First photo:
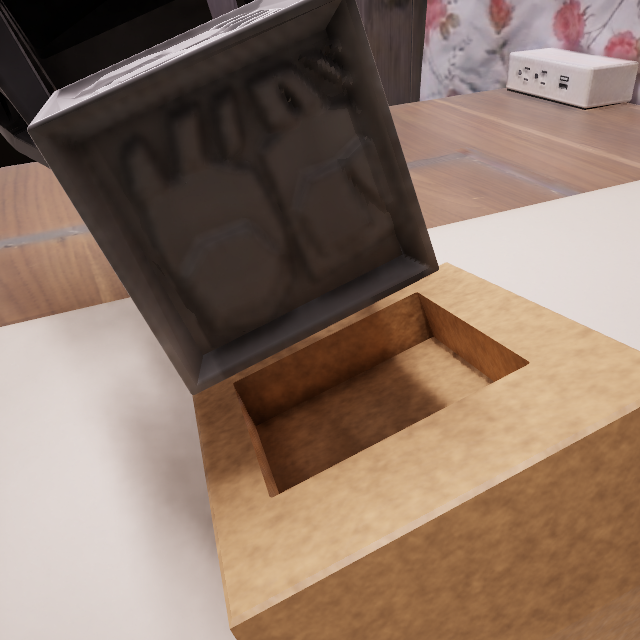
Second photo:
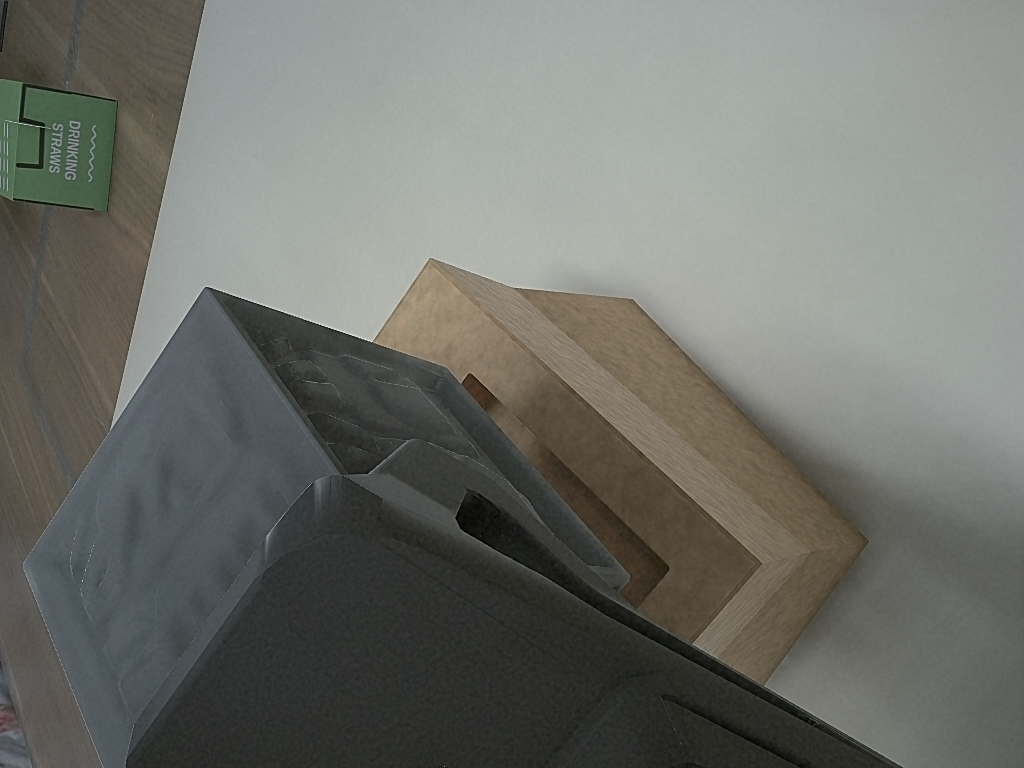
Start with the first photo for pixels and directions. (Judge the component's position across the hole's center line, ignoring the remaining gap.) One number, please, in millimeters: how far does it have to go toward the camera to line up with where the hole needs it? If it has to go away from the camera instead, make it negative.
+4.7 mm
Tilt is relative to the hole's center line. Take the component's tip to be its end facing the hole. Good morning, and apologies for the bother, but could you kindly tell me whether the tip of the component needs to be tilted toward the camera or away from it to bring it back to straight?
Toward
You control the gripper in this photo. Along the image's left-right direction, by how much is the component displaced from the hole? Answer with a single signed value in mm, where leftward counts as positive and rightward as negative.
+7.0 mm
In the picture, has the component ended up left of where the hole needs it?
Yes
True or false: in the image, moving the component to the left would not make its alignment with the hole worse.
False
